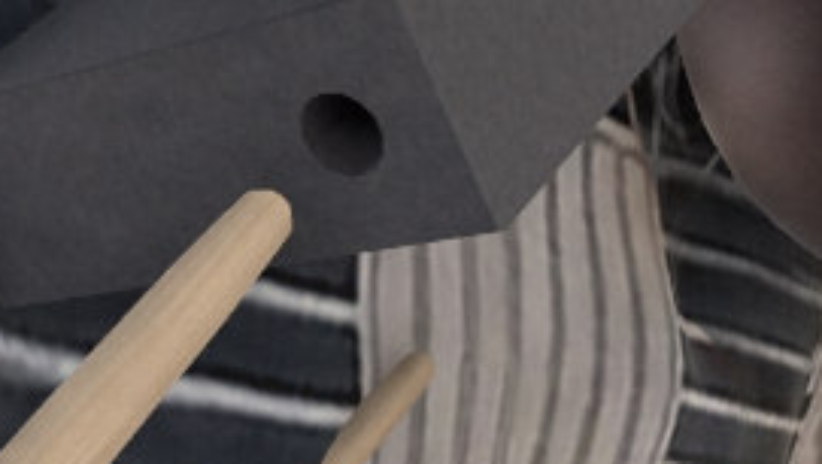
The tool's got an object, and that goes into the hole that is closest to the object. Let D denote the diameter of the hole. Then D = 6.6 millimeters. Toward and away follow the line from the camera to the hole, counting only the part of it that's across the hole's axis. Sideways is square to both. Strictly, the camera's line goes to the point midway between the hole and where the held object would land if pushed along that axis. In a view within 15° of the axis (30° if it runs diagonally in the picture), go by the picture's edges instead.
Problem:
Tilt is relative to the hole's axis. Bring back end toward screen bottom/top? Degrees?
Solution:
Toward screen top, 3°
